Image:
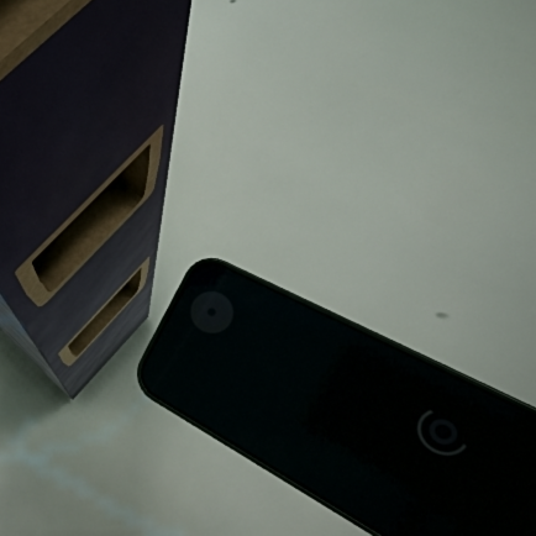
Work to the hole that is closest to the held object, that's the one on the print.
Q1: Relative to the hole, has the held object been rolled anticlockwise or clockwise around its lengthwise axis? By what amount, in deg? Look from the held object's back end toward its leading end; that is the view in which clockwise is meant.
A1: Anticlockwise, 17.1 degrees
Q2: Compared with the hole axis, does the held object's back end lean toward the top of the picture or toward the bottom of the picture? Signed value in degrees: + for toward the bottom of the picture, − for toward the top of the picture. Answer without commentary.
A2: -11.7
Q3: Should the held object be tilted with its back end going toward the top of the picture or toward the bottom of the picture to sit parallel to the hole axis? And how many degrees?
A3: Down, 11.7 degrees
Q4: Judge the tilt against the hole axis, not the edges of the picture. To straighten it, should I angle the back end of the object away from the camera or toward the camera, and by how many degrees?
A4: Away from the camera, 4.2 degrees
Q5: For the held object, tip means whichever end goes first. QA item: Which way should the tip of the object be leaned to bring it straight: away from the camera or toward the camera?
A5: The tip should be leaned 4.2° toward the camera.
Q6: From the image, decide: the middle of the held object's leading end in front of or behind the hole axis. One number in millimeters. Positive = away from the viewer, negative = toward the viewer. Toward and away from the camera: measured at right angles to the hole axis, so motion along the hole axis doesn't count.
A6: 8
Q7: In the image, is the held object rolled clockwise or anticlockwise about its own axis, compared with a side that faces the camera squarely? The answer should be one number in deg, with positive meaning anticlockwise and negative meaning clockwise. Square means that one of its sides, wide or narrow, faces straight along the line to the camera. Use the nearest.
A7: 1.1
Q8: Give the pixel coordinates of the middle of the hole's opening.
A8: (95, 224)
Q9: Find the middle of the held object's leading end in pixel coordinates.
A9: (170, 319)
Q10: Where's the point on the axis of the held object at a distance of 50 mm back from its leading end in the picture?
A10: (454, 473)
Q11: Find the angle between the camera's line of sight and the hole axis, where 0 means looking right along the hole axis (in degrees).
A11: 71.7 degrees
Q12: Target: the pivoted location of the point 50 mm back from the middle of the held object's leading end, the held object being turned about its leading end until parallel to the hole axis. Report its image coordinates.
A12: (411, 521)
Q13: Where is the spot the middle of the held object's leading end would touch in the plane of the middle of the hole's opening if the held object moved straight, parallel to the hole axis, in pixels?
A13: (88, 251)
